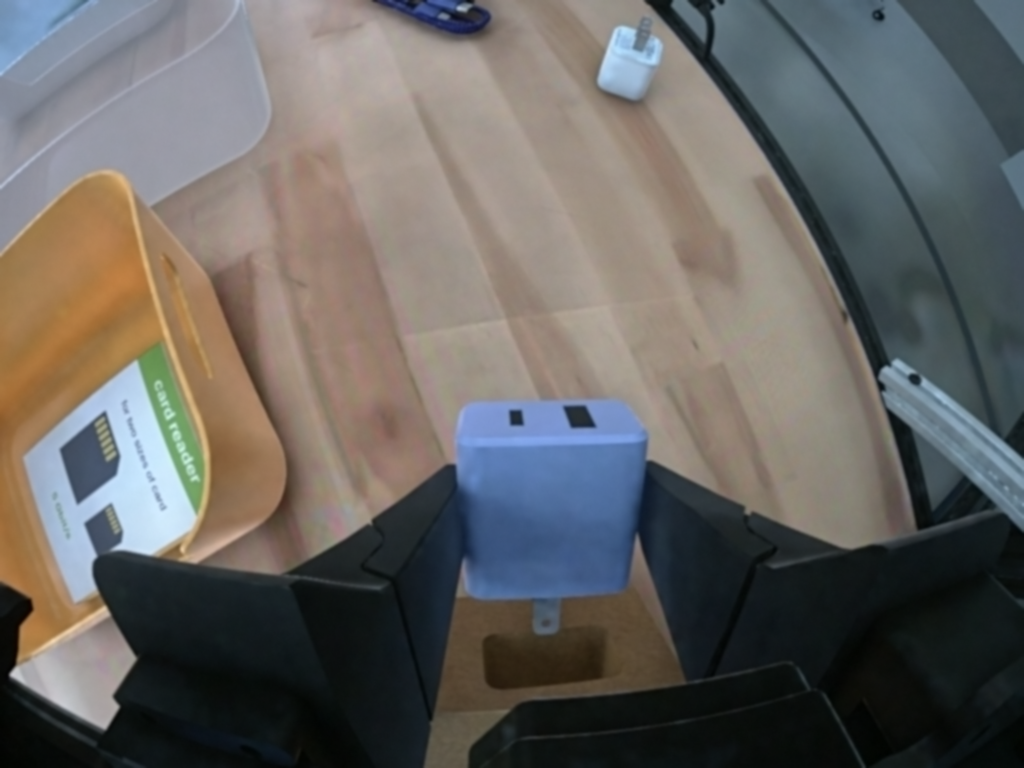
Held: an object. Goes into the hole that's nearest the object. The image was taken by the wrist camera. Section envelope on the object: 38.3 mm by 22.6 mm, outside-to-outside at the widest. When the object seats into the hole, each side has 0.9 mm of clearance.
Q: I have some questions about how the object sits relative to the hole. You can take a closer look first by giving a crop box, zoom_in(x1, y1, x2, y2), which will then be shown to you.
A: zoom_in(320, 318, 770, 768)
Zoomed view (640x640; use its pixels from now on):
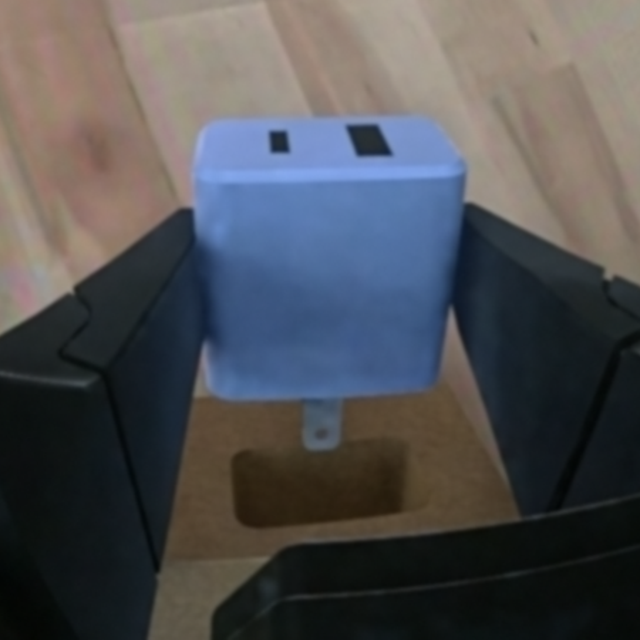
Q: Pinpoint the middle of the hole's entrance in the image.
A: (328, 480)
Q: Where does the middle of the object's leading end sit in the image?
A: (317, 422)
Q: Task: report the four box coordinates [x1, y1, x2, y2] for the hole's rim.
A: [228, 434, 438, 530]
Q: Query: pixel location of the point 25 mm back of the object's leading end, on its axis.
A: (322, 316)
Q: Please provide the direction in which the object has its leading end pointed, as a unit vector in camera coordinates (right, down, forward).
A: [0.01, 0.95, 0.30]
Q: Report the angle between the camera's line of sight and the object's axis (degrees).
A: 45
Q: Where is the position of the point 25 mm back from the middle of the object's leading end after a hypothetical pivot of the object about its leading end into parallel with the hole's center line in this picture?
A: (322, 309)
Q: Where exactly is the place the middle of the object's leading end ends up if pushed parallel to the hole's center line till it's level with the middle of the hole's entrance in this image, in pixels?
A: (314, 498)
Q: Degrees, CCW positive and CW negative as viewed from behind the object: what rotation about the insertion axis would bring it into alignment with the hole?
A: 4°
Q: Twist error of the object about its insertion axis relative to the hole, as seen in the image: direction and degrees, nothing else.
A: clockwise 4°
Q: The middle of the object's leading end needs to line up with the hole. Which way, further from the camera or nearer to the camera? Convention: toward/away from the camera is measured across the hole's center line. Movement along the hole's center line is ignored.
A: further
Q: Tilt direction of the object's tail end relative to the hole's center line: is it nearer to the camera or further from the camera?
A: nearer
